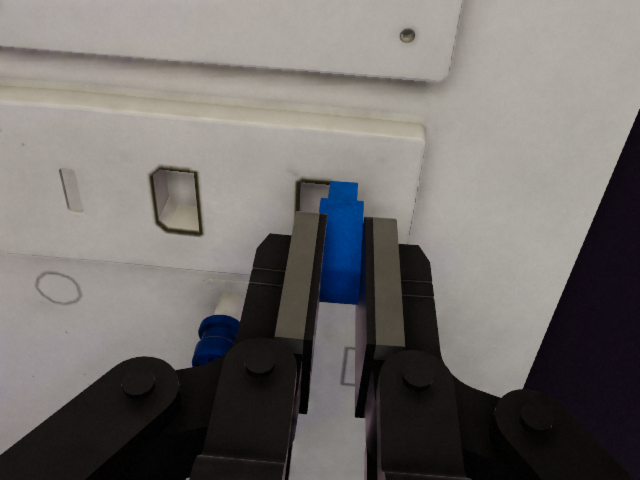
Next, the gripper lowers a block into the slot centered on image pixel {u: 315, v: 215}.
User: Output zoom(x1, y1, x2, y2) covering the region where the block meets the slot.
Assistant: zoom(220, 70, 510, 360)
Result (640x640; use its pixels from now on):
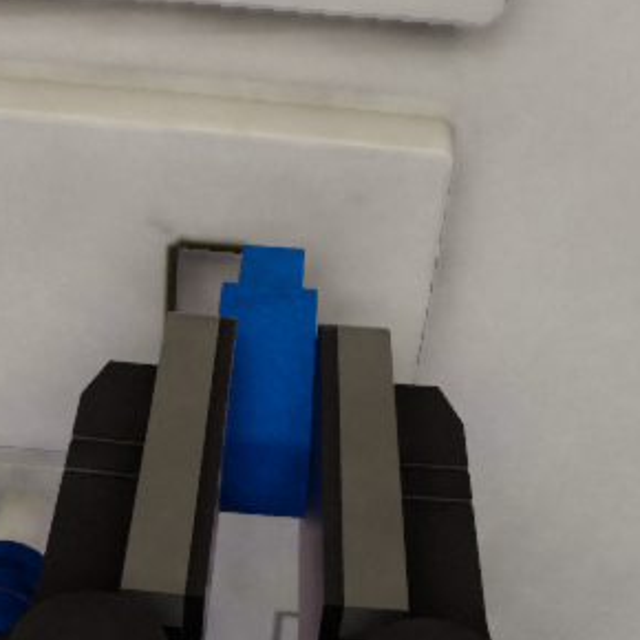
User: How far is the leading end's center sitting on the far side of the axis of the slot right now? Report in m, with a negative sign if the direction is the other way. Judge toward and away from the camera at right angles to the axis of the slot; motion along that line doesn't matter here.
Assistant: -0.0120
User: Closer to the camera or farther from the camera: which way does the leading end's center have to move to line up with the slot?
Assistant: farther
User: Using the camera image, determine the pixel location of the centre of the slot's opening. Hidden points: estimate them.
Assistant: (209, 320)
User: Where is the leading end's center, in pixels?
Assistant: (271, 313)
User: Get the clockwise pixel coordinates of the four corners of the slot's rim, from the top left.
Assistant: (176, 248), (250, 254), (240, 387), (172, 381)
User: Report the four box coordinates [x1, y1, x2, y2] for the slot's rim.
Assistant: [172, 248, 250, 387]
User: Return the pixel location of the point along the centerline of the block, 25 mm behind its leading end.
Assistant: (259, 474)
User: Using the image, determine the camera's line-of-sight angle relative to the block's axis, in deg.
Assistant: 38°
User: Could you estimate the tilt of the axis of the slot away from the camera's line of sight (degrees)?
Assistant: 38°
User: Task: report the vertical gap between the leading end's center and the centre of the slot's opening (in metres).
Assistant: 0.0128 m
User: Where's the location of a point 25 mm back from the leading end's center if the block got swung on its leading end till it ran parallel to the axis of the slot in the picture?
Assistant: (259, 475)
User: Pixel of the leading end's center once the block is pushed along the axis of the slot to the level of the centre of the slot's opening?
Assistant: (276, 244)
